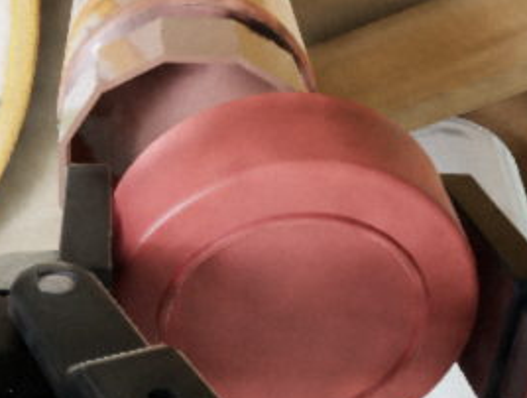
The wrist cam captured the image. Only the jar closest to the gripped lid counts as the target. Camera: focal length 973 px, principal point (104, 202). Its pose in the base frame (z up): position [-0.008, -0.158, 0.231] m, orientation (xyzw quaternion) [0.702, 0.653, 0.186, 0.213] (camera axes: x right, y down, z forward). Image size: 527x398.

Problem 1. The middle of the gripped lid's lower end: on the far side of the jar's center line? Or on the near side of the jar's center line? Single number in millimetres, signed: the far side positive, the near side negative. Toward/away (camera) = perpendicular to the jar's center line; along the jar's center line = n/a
+2.9

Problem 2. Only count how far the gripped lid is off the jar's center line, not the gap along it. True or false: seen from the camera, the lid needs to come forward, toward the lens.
True

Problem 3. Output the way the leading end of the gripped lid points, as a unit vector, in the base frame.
[0.00, -0.02, -1.00]

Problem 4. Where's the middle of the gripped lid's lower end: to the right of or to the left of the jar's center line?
right

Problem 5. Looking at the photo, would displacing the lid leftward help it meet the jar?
Yes

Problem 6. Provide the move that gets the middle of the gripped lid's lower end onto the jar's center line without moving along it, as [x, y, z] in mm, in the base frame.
[-1.4, -11.9, 0.0]

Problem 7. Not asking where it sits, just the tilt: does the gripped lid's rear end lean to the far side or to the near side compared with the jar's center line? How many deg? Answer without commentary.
0°

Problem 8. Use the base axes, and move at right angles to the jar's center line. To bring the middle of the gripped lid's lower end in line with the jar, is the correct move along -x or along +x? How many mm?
-x, 1.4 mm

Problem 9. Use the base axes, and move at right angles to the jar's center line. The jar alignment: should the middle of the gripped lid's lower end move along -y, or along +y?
-y

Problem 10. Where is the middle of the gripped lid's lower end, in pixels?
(272, 246)

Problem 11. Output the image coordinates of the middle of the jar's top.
(192, 179)

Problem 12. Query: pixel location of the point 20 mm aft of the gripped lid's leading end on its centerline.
(292, 326)

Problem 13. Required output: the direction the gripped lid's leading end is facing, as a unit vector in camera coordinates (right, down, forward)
[0.00, -0.55, 0.84]

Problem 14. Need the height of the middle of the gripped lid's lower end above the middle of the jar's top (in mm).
20.1 mm

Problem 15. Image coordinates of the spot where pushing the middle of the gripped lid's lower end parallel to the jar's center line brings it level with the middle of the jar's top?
(258, 181)

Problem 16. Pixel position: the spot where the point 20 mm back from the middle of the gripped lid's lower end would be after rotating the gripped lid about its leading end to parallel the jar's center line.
(290, 326)
